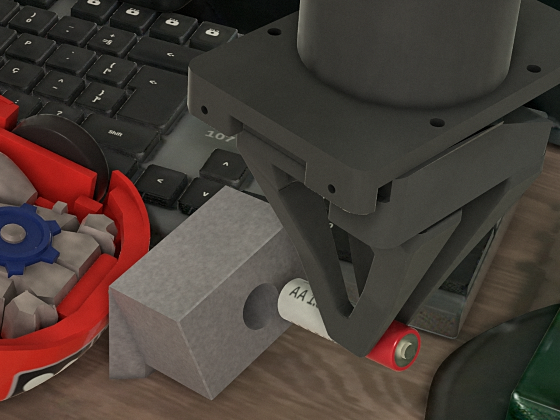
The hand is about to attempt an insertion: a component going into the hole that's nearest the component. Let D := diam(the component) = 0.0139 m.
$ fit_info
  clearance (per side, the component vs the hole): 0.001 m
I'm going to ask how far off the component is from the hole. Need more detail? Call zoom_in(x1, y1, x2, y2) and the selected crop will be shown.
zoom_in(140, 160, 400, 420)
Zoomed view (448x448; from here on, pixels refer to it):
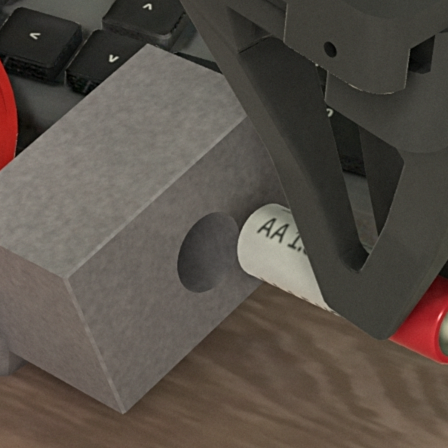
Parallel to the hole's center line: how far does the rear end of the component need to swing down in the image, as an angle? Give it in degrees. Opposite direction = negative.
1
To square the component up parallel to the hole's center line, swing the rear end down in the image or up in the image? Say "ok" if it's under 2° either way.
ok
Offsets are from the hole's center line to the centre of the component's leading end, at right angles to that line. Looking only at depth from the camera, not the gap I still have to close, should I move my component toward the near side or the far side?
Toward the near side.
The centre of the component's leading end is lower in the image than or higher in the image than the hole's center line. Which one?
higher
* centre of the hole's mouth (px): (208, 252)
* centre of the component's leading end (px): (262, 238)
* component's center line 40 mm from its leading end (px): (422, 310)
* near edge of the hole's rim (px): (183, 240)
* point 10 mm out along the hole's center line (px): (245, 270)
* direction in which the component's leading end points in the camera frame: [-0.70, -0.28, 0.66]
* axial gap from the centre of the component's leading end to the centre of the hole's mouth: 8.4 mm
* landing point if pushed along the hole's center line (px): (230, 223)
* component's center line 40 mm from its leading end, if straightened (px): (420, 312)
